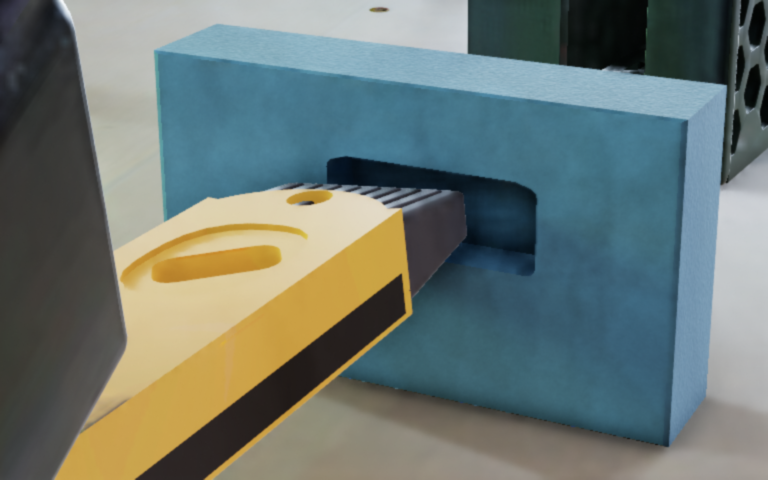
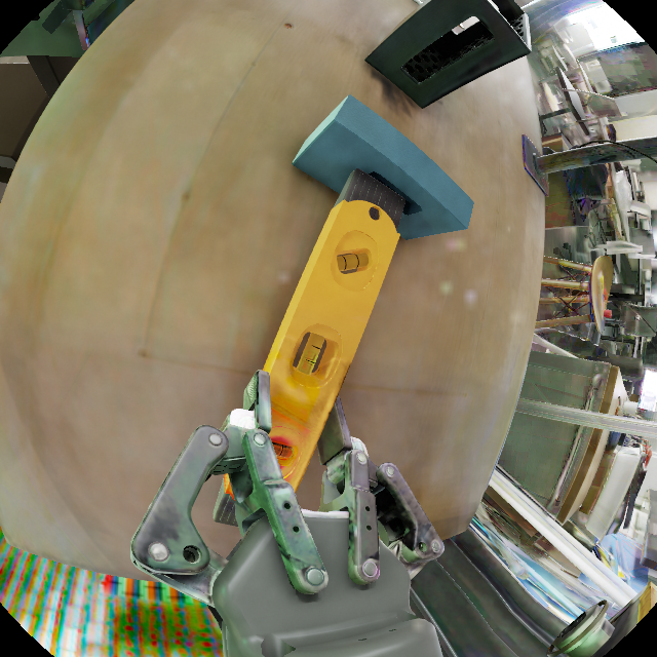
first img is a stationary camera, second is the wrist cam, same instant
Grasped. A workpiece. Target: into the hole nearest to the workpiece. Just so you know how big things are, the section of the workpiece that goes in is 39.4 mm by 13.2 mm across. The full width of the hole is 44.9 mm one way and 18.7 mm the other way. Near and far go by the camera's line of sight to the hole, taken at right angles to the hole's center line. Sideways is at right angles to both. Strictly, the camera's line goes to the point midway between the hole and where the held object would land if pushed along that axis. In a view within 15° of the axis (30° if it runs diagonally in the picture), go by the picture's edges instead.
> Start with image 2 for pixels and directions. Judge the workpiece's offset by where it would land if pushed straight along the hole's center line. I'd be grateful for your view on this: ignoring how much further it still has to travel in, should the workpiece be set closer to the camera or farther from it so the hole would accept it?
farther

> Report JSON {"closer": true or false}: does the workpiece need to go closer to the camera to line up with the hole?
{"closer": false}

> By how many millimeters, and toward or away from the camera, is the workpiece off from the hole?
4.7 mm toward the camera.

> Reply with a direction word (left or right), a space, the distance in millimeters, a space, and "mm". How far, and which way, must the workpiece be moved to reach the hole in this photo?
right 10.0 mm

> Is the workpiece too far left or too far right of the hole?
left

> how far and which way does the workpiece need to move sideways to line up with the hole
10.0 mm right

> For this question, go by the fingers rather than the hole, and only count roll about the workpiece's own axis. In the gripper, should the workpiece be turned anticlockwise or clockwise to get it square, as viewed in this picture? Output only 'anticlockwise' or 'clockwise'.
clockwise

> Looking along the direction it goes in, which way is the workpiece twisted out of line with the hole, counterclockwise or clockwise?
It's twisted 6° counterclockwise out of line.

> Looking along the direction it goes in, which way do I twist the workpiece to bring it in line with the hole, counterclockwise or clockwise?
Twist it 6° clockwise.
